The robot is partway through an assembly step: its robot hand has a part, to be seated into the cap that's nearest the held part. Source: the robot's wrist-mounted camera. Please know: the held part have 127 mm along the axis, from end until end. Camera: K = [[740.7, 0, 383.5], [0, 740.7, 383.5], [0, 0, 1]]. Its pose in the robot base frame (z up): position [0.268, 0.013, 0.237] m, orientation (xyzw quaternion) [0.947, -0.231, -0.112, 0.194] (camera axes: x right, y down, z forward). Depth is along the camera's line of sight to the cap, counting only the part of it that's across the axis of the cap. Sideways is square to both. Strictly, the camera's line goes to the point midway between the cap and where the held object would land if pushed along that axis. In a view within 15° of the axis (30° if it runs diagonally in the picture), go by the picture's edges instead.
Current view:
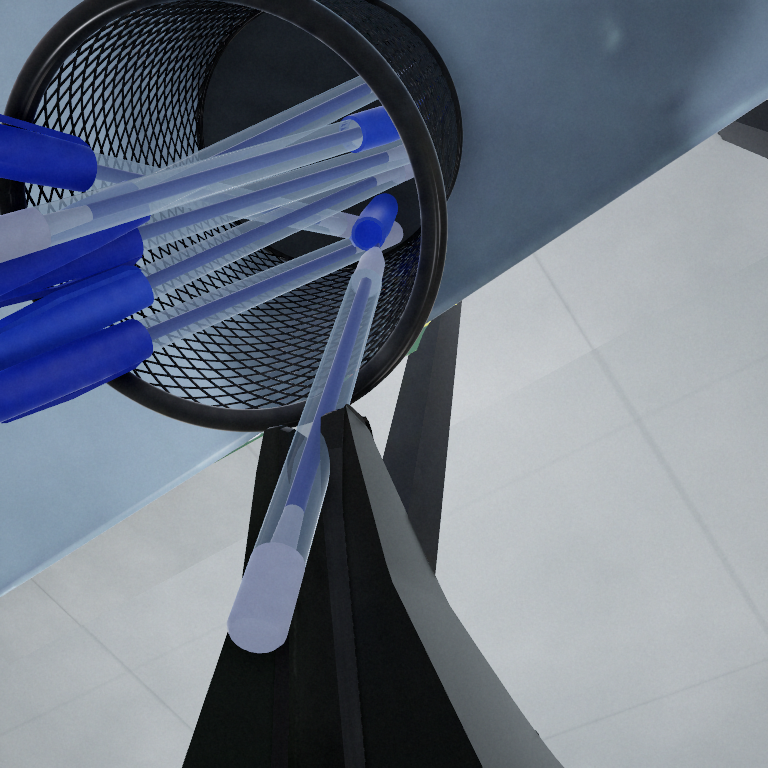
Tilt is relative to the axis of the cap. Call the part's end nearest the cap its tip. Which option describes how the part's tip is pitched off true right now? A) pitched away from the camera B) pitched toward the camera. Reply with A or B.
B

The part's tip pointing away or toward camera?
toward

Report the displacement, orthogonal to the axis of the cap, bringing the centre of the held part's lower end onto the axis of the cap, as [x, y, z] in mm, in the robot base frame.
[-1.9, 2.9, 0.0]

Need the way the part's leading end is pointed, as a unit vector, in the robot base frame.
[0.05, 0.12, -0.99]
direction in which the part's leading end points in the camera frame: [0.11, -0.53, 0.84]
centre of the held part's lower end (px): [378, 243]
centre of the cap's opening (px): [368, 234]

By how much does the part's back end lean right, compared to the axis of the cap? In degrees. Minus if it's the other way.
+4

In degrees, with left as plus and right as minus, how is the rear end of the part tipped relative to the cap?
-4°
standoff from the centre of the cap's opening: 3.3 mm
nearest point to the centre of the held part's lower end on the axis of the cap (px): [366, 237]
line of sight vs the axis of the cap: 16 degrees
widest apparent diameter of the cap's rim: 28 px
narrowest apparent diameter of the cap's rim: 27 px

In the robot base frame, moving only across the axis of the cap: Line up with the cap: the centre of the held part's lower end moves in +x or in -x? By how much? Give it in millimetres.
-x, 1.9 mm
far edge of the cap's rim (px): [361, 246]
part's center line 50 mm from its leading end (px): [350, 333]

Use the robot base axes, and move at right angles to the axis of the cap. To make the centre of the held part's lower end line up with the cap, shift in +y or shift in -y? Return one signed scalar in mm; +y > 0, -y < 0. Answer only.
+2.9
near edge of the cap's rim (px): [375, 222]

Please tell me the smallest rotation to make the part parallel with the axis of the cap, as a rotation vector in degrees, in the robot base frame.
[-7, 3, 0]
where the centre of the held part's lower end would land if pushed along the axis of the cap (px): [379, 240]
